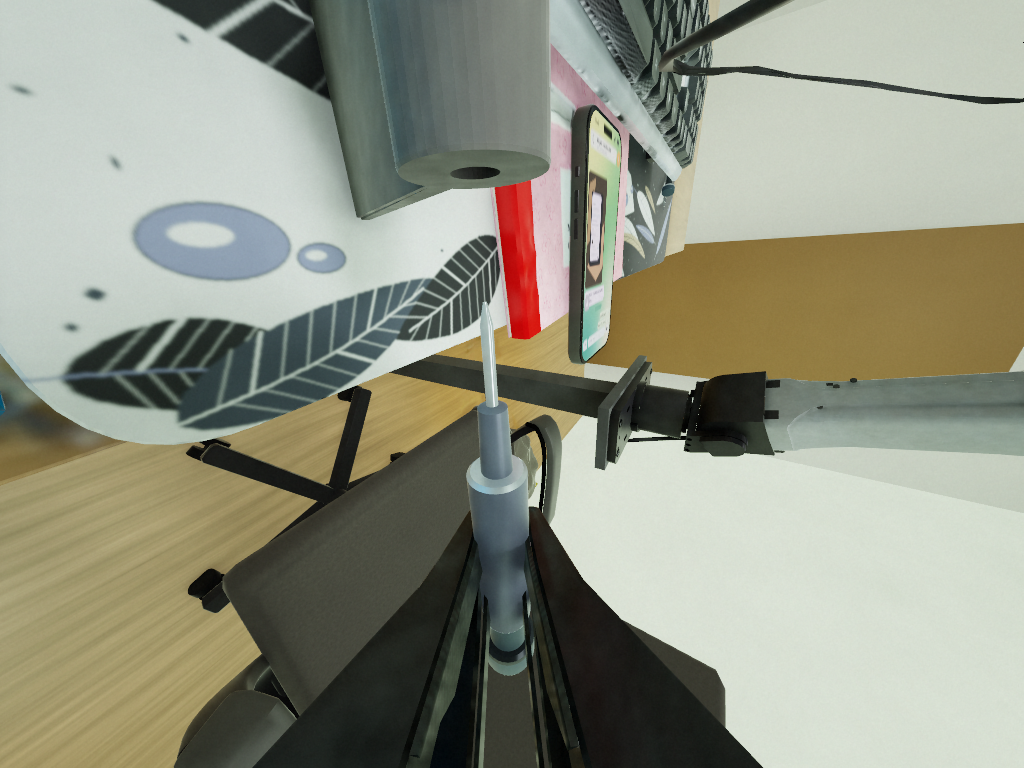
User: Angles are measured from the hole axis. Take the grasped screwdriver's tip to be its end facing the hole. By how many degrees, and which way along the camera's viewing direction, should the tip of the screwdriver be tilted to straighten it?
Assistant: 2° away from the camera
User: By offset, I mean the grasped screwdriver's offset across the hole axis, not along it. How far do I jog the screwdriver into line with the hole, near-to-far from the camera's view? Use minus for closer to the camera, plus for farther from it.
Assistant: +1.7 mm
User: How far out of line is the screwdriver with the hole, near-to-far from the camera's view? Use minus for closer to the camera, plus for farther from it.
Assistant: -1.7 mm
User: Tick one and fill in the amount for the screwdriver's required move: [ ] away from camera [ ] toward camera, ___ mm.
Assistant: Away from camera, 1.7 mm
